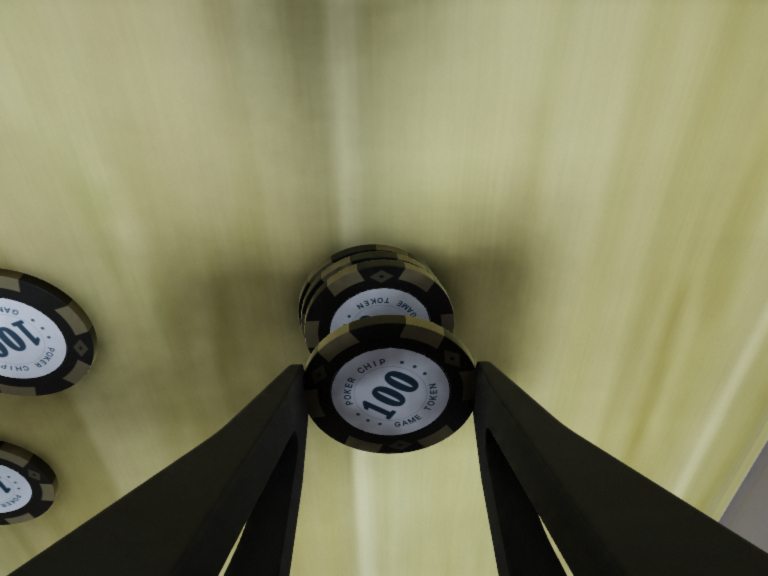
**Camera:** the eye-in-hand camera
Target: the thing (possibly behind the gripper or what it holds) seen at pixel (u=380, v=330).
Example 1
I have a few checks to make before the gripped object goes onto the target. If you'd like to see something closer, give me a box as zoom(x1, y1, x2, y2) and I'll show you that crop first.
zoom(240, 210, 500, 470)
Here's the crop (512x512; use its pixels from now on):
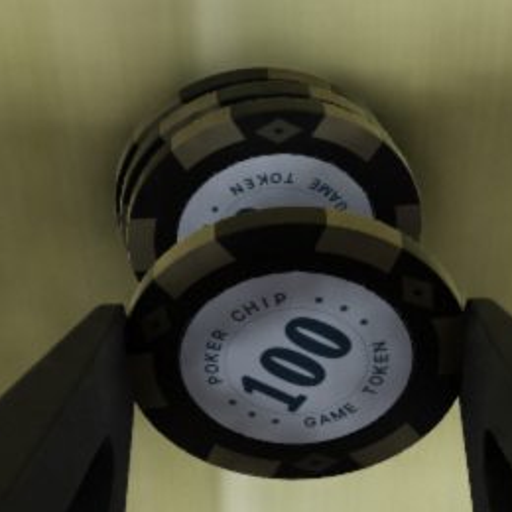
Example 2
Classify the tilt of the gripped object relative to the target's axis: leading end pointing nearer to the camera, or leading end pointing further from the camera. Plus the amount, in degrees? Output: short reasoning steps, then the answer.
If it were straight, the gripped object would be seen about 44° from end-on
It's seen about 43° from end-on
Its back end leans 44 - 43 = 1° nearer to the camera, so its leading end points further from the camera
Answer: 1 deg further
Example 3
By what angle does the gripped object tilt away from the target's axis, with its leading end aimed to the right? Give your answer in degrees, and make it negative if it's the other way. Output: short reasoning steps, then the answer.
Leading end at (295, 344)
10 mm back along its center line: (297, 407)
If it were straight, that would be at (306, 408)
The difference has a component of 9.1 px to the left
At about 9.13 px/mm, that's 9.1 / 9.13 = 1.0 mm
Its back end leans asin(1.0 / 10) = 6° that way, so its leading end points to the right
Answer: 6
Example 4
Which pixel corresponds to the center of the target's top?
(276, 238)
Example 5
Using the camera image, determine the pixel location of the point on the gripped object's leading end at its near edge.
(272, 206)
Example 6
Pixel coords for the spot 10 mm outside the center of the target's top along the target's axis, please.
(285, 286)
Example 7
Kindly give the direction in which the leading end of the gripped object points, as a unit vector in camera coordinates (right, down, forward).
[-0.01, -0.53, 0.85]
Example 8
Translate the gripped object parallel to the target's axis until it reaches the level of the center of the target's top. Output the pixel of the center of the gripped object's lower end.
(277, 239)
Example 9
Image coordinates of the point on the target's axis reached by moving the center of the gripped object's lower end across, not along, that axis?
(295, 342)
